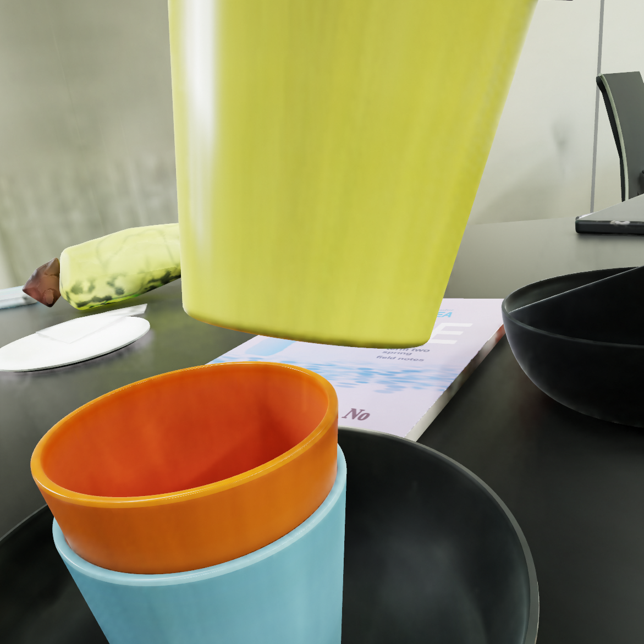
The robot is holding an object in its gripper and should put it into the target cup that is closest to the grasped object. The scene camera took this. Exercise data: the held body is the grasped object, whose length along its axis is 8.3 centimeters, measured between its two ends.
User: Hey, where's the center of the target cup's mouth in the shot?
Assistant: (189, 414)
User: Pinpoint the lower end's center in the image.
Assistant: (305, 327)
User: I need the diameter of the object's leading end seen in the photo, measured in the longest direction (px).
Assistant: 247 px
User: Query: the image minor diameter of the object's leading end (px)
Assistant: 28 px
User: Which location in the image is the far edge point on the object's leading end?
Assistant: (286, 313)
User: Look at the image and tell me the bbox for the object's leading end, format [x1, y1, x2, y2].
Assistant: [182, 309, 427, 351]
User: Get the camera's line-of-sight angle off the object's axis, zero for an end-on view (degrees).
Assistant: 83.7 deg
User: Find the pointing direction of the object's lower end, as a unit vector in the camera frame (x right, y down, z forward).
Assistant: [-0.13, 0.98, 0.15]
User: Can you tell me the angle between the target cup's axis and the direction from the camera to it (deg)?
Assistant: 67.0 deg
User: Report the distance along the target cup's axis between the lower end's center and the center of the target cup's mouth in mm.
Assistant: 22.6 mm
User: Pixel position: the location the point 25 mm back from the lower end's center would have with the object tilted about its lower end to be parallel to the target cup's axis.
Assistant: (289, 215)
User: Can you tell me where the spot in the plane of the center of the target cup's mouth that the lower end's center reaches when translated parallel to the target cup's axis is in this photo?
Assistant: (318, 416)
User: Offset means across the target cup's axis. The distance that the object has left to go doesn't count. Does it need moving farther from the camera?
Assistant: Yes.
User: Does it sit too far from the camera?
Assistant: No.
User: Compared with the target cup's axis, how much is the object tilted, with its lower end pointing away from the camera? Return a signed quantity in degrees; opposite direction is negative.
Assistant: -7.8
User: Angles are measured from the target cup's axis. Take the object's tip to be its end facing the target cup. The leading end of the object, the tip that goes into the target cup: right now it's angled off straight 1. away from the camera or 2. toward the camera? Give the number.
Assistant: 2
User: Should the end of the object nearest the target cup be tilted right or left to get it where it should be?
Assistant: right
